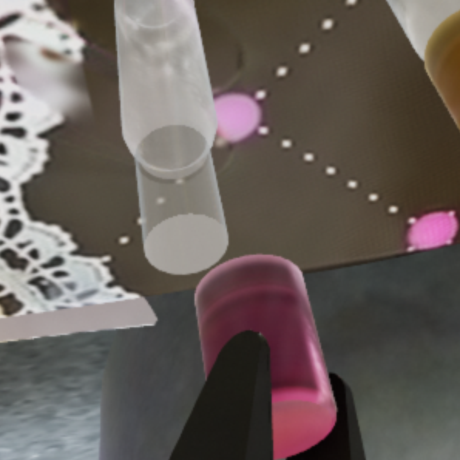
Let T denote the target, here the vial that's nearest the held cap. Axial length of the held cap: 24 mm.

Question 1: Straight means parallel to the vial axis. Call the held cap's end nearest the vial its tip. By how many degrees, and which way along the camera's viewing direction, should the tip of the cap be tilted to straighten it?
4° away from the camera
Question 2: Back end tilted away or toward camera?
away
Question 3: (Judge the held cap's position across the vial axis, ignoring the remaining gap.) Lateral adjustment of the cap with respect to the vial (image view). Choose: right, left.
Left
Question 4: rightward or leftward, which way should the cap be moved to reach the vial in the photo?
leftward
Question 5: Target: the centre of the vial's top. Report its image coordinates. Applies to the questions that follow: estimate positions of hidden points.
[186, 244]
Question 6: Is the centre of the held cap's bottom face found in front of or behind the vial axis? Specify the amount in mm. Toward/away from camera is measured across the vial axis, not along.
behind, 9.1 mm
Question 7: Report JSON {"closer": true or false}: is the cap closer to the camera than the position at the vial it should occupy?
{"closer": false}
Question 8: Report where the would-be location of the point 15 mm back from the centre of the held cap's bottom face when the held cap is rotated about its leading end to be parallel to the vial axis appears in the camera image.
[267, 371]
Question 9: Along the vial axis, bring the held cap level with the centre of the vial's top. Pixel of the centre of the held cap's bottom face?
[246, 275]
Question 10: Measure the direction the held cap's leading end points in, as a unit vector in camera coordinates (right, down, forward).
[-0.18, -0.66, 0.73]
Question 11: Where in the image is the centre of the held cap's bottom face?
[249, 290]
